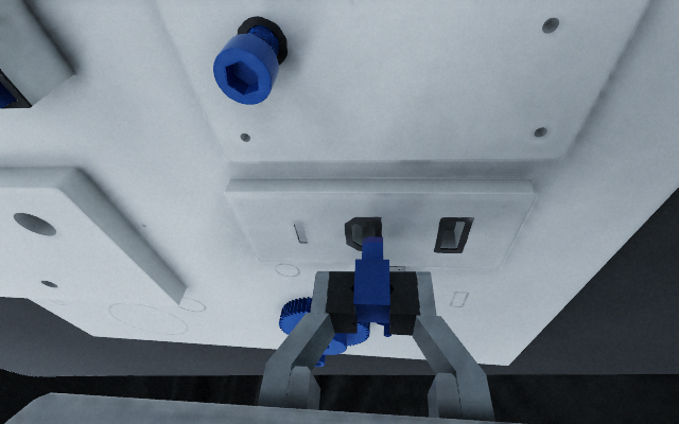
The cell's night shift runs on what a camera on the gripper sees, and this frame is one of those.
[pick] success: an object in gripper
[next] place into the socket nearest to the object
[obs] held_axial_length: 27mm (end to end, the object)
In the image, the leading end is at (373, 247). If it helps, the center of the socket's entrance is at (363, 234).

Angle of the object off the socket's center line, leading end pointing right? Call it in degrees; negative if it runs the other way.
-1

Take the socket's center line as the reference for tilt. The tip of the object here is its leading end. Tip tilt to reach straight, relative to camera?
7° away from the camera.

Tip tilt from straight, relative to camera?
7° toward the camera.

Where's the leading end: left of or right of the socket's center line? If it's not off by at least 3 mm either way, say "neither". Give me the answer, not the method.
right

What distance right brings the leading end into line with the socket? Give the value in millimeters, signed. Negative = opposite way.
-4

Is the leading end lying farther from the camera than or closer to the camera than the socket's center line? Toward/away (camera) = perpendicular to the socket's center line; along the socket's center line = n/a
closer
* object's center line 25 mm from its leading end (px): (372, 309)
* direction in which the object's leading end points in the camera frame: [0.07, -0.83, 0.56]
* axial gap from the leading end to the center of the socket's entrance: 9 mm
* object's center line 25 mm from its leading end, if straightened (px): (371, 306)
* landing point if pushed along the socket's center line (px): (373, 228)
